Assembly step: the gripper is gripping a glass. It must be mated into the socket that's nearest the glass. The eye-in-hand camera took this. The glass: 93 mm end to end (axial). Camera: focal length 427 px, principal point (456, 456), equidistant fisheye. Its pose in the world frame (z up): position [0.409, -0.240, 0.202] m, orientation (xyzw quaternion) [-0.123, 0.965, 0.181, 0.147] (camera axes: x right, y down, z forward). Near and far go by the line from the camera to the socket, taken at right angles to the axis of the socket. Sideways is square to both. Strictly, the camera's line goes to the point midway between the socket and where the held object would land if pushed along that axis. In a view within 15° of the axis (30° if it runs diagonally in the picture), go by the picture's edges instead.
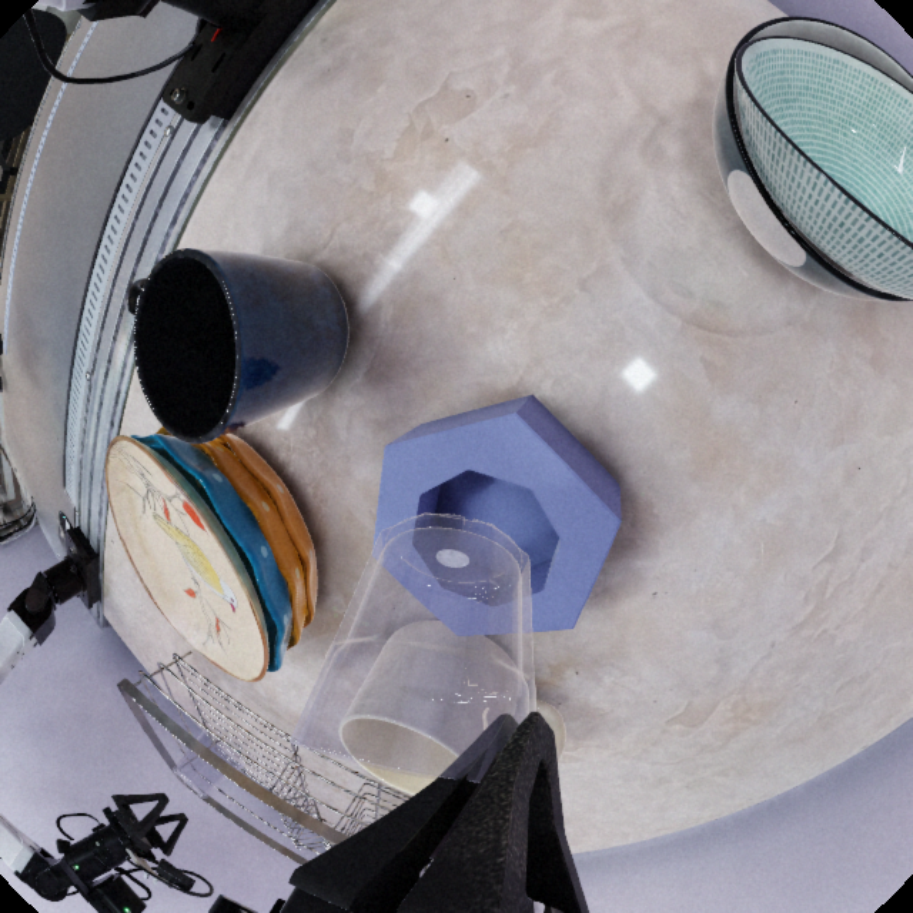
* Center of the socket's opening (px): (482, 544)
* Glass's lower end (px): (453, 553)
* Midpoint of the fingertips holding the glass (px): (527, 726)
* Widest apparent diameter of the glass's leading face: 137 px
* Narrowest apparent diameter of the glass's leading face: 71 px
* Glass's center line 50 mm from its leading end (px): (432, 664)
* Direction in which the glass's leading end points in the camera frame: [0.15, -0.71, 0.69]
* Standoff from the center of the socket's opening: 13.8 mm
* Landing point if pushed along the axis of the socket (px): (463, 538)
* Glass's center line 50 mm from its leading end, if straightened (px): (403, 627)
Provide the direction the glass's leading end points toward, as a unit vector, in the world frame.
[0.23, -0.40, -0.89]
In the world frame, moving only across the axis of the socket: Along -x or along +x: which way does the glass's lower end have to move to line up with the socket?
-x
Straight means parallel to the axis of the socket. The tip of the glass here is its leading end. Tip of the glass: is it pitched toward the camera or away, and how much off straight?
Toward, 20°
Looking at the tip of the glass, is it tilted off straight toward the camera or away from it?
Toward
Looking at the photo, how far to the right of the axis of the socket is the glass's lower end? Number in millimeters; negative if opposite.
-8.6
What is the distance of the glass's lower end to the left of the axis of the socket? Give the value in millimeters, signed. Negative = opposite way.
8.6
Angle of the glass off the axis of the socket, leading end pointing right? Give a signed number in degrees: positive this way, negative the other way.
-19
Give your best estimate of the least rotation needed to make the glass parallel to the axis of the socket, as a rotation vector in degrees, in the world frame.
[24, 14, 0]
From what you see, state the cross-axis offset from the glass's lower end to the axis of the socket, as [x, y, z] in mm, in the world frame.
[-9.0, -0.6, 0.0]
